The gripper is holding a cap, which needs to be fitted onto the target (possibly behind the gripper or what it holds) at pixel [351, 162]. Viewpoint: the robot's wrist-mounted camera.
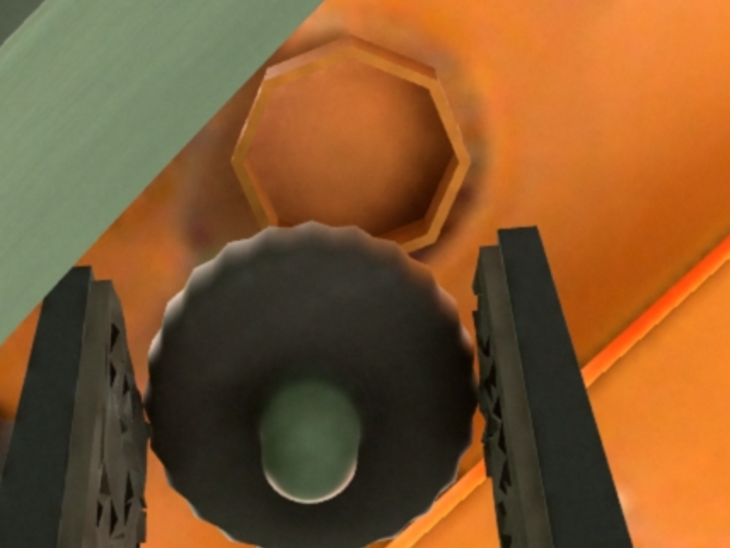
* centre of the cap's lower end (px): (313, 375)
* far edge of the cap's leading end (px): (309, 527)
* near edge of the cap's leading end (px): (317, 218)
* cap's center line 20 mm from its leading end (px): (309, 450)
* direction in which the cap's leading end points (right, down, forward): [-0.05, -0.19, 0.98]
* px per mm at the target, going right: 7.8

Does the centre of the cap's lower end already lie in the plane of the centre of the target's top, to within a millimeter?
no
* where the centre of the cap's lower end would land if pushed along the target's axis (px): (318, 269)
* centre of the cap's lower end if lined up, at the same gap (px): (351, 251)

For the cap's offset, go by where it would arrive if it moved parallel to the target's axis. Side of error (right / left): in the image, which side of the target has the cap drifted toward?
Left

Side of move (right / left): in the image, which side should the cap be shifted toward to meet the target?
Right

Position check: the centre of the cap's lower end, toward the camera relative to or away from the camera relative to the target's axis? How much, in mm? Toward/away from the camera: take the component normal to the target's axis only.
away, 15 mm

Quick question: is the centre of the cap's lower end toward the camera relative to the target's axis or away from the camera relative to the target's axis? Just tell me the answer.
away

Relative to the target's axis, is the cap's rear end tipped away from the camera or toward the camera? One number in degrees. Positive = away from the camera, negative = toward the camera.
-4

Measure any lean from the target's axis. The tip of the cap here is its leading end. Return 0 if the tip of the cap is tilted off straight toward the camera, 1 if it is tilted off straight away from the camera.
1
